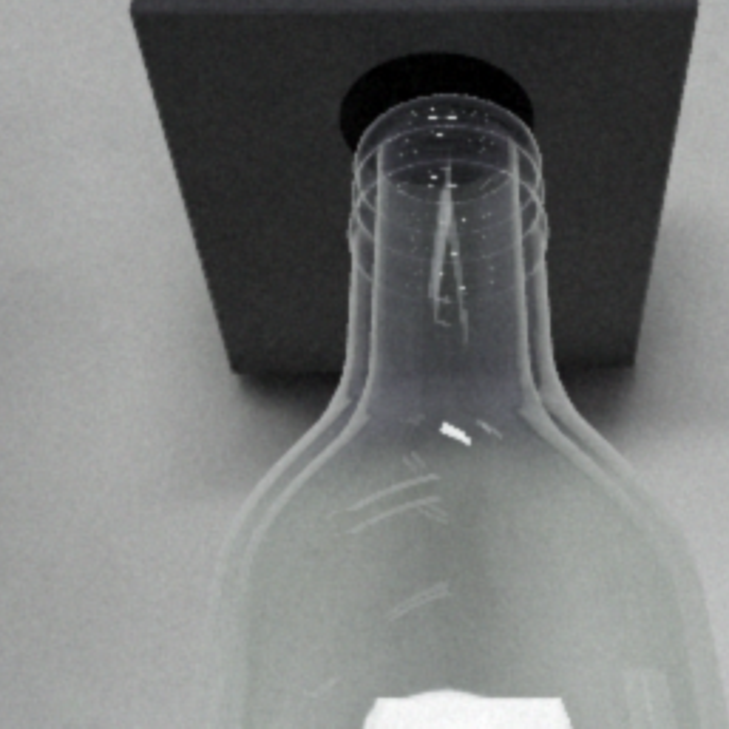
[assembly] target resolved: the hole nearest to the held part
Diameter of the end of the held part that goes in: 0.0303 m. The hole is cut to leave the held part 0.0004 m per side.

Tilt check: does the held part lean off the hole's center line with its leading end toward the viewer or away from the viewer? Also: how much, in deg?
1 degree away

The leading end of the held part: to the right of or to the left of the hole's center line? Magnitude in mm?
2 mm right

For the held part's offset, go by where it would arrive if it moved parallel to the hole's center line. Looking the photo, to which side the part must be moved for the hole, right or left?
Left

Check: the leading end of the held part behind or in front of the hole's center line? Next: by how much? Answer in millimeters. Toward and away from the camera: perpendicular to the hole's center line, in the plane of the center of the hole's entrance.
5 mm behind

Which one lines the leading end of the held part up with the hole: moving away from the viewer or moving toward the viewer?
toward

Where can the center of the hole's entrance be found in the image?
[436, 123]

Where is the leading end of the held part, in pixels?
[447, 155]

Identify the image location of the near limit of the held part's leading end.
[448, 89]

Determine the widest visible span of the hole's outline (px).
195

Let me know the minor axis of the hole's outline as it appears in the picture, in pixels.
133

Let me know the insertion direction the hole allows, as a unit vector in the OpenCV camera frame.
[-0.02, -0.76, 0.65]

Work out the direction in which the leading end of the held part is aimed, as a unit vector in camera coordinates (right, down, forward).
[-0.03, -0.75, 0.66]

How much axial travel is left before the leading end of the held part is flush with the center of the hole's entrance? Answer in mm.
3 mm

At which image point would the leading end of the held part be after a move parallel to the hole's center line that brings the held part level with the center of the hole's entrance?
[447, 142]
